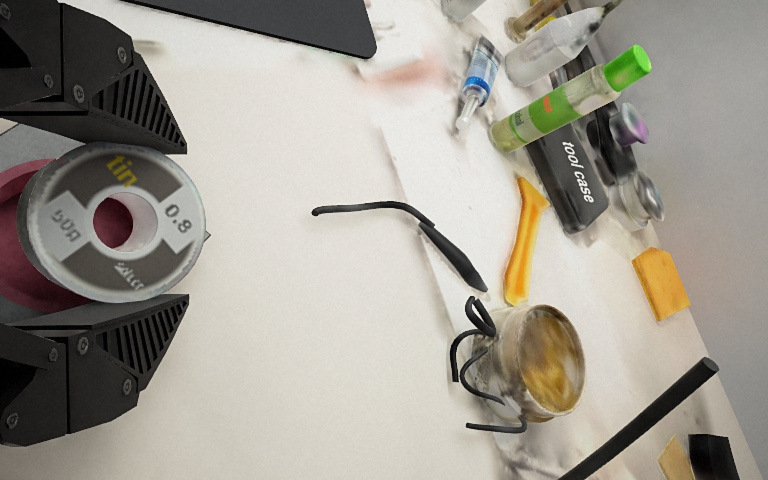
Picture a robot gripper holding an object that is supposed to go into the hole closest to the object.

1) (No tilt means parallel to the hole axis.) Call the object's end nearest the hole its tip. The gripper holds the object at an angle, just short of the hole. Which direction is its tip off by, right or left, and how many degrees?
Left, 11 degrees
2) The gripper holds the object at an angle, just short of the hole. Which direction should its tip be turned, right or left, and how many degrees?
Right, 11 degrees
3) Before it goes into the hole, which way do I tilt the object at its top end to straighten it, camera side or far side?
Far side
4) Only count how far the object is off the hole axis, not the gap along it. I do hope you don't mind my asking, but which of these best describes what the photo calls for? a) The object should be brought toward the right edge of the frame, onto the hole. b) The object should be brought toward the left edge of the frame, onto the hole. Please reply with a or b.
b
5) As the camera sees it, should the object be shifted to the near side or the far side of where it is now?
the near side
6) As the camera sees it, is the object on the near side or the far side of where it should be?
the far side
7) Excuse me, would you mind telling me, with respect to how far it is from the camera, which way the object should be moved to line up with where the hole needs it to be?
Nearer the camera
